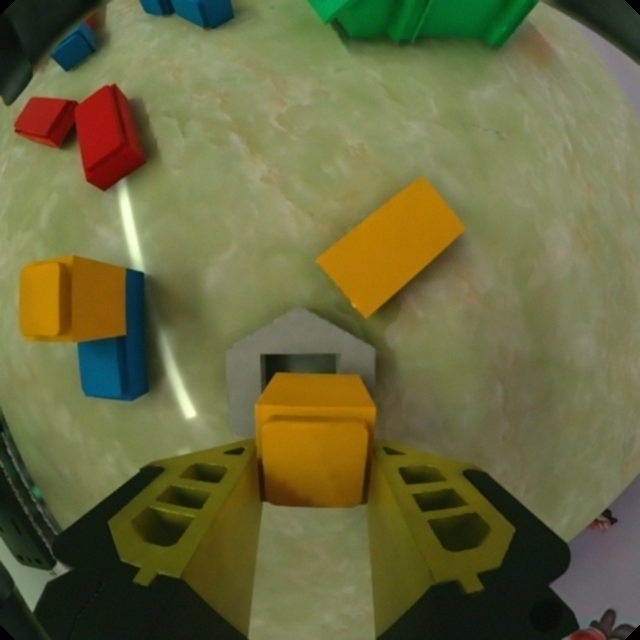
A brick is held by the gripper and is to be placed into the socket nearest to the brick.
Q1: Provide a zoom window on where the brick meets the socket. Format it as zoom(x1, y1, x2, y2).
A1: zoom(200, 310, 410, 520)
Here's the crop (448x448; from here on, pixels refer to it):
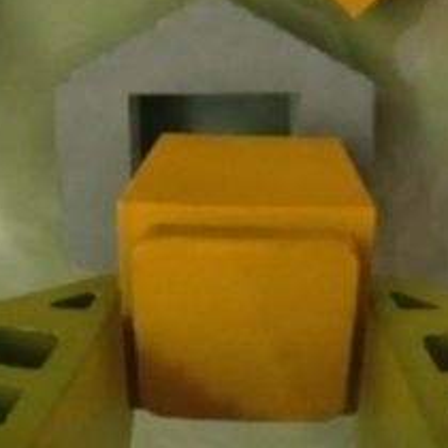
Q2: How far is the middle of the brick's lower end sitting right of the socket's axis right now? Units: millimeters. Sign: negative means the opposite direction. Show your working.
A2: Leading end at [248, 219], socket at [215, 176]
Gap along the axis ≈ 8.3 mm
Pushed straight in, it lands at [246, 205]
Its miss has a component of 29.2 px right
Scale that way ≈ 5.17 px/mm
Offset = 29.2 / 5.17 = 5.6 mm
So: +5.6
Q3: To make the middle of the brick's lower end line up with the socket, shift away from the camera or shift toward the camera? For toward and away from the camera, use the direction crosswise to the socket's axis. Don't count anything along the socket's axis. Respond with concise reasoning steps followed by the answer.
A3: Leading end at [248, 219], socket at [215, 176]
Gap along the axis ≈ 8.3 mm
Pushed straight in, it lands at [246, 205]
Its miss has a component of 30.8 px away from the camera
Scale that way ≈ 4.89 px/mm
Offset = 30.8 / 4.89 = 6.3 mm
So: Toward
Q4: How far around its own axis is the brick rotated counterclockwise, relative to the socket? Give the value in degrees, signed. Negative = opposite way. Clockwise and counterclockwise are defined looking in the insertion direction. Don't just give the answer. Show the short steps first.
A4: Across its leading end, its midline runs from [162, 216] to [334, 220]
Matched to the socket, that would run from [162, 218] to [334, 218]
So it's rolled about 2° clockwise
So: -2
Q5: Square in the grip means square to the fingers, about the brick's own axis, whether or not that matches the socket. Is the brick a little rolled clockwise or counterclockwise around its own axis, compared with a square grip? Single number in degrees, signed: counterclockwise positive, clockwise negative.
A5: -1
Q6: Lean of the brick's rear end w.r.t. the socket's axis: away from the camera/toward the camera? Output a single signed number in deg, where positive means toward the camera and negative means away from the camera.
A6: -1
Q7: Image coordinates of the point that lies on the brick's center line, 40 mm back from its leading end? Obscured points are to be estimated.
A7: [243, 327]
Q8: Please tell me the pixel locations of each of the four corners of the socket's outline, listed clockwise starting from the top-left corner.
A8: [127, 93], [300, 91], [299, 252], [134, 255]
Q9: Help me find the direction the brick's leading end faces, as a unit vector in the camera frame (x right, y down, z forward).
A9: [0.00, -0.05, 1.00]
